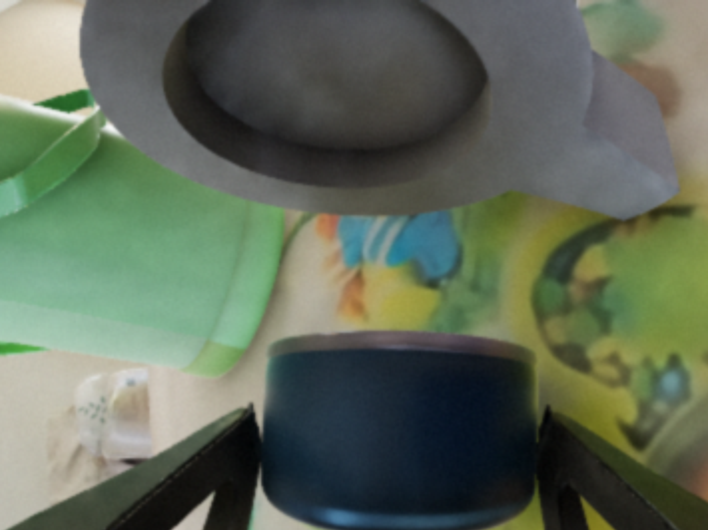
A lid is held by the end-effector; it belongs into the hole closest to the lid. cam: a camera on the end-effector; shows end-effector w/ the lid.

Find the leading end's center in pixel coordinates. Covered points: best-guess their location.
(402, 353)
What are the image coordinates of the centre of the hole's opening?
(321, 109)
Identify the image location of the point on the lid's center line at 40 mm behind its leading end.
(397, 503)
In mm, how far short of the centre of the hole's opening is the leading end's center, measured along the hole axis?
50.5 mm
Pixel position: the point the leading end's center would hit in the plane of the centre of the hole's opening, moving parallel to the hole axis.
(417, 186)
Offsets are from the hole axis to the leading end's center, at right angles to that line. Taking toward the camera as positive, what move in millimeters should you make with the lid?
30.5 mm
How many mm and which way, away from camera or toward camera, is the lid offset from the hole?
30.5 mm away from the camera.
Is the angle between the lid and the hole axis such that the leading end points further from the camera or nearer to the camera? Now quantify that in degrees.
0 degrees
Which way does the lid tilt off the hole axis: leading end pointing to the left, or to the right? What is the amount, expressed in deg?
left, 3 degrees
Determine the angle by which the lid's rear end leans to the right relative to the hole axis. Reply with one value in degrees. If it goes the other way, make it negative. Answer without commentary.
3
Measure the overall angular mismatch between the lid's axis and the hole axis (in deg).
3 degrees
